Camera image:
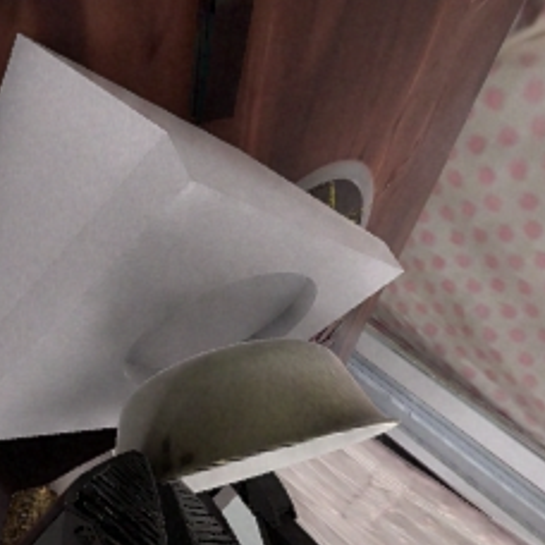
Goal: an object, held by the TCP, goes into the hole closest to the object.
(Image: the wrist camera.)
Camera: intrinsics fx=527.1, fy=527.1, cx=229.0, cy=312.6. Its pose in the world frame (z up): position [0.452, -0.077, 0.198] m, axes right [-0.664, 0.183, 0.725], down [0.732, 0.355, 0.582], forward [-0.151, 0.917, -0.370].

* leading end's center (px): [222, 365]
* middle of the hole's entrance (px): [223, 335]
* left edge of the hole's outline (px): [128, 380]
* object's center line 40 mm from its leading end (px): [251, 467]
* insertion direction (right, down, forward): [-0.40, -0.82, 0.40]
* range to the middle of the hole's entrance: 22.2 cm
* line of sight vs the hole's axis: 68°
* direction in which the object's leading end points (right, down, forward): [-0.27, -0.90, 0.34]
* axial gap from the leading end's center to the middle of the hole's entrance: 15 mm
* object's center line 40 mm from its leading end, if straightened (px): [266, 460]
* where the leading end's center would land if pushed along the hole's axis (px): [207, 332]
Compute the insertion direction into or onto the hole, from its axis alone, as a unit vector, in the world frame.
[-0.39, 0.00, -0.92]
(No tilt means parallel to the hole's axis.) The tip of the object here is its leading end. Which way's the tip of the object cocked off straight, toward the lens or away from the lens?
Toward
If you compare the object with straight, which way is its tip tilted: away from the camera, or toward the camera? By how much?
Toward the camera, 4 degrees
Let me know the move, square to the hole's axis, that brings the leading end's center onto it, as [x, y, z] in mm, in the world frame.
[-4.6, 10.6, 2.0]
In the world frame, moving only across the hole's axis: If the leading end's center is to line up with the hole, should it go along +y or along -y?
+y
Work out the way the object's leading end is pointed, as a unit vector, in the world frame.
[-0.53, -0.06, -0.84]
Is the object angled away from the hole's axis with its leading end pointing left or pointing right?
right
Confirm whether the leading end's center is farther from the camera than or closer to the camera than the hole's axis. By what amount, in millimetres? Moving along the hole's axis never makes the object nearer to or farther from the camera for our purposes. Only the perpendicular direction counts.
Unclear from this view: somewhere between 13 mm closer and 1 mm closer. I'd look again from closer, or from another side.
